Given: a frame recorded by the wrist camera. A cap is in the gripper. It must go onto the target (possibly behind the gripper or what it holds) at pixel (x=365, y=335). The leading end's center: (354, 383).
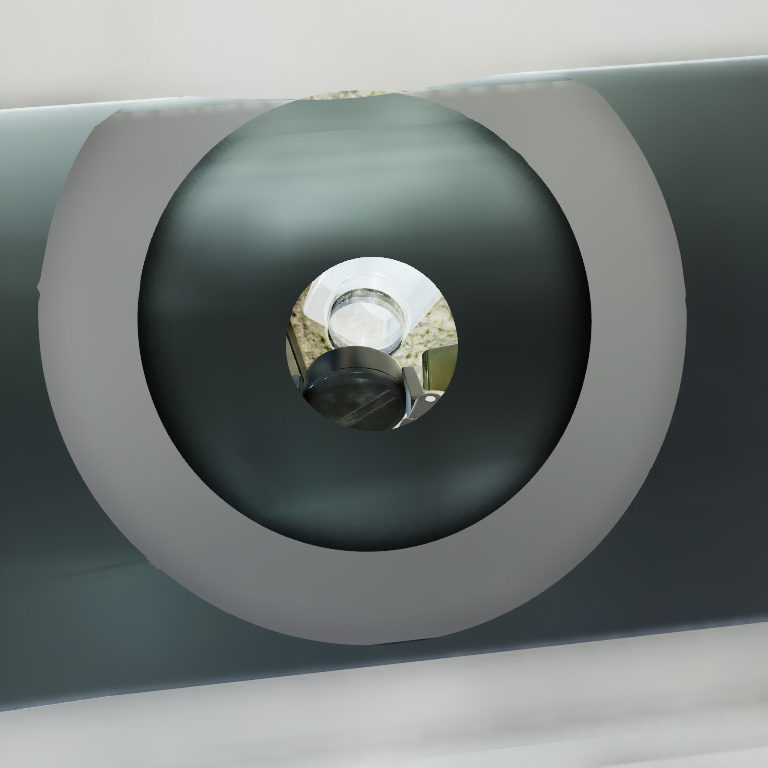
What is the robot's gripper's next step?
Swing the cap's rear end 7.9° left, pivoting on its leading end. Shift the cap 2 mm right and 7 mm closer to the camera. Then push it straight on.
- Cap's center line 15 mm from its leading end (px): (355, 403)
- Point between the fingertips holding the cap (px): (354, 384)
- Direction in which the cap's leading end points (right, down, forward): [-0.08, -0.72, 0.69]
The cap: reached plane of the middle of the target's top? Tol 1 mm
No
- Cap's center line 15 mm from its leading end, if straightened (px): (351, 403)
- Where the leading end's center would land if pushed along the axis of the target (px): (361, 343)
